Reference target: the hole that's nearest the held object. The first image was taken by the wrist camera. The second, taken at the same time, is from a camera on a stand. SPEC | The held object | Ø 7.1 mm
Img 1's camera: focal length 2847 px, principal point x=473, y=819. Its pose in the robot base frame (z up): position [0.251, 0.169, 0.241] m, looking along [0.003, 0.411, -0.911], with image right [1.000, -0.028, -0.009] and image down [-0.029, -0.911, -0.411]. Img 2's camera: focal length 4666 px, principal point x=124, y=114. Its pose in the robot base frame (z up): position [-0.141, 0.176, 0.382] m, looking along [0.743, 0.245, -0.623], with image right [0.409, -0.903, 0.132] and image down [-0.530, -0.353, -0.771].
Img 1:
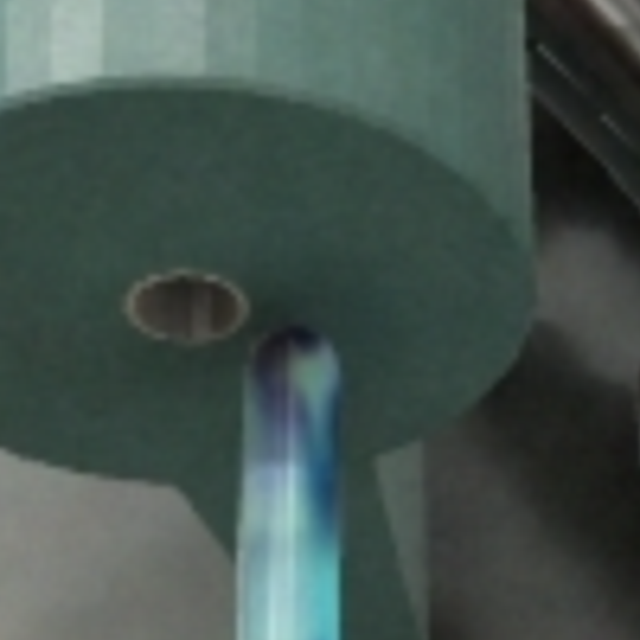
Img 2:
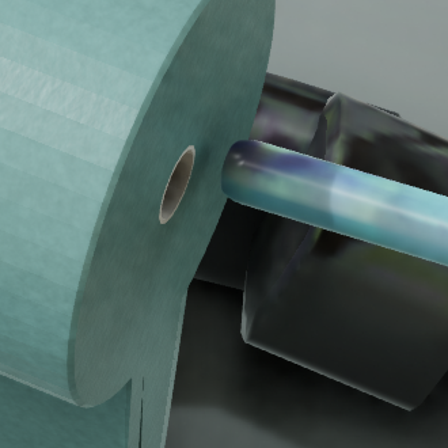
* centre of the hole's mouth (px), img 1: x=187, y=307
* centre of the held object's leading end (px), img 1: x=292, y=350
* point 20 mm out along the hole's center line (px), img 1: x=183, y=540
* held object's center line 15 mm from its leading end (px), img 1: x=290, y=512
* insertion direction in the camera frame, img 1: [-0.03, -0.91, 0.41]
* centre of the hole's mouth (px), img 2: x=177, y=184
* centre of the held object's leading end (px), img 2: x=229, y=166
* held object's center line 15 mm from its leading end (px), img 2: x=356, y=204
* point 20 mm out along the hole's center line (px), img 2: x=346, y=251
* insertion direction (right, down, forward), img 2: [-0.90, -0.35, 0.24]
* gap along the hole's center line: 3 mm
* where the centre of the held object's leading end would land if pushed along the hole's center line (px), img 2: x=203, y=156
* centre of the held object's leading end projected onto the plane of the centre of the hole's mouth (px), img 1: x=292, y=316
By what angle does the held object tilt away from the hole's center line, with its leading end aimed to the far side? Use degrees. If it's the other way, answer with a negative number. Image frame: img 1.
6
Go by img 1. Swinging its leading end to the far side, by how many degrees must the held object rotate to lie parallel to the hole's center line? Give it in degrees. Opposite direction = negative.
-6
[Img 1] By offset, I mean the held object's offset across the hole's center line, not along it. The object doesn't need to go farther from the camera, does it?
No, it doesn't.
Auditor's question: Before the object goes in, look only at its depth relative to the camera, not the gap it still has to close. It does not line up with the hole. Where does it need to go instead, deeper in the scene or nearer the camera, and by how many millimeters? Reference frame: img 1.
Nearer the camera, 1 mm
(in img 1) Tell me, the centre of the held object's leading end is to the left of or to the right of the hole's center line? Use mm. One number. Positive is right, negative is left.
8
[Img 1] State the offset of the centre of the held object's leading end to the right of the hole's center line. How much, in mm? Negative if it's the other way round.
8
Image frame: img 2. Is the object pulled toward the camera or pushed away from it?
pushed
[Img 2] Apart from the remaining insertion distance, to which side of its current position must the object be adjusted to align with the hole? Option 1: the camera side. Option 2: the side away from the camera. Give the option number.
1
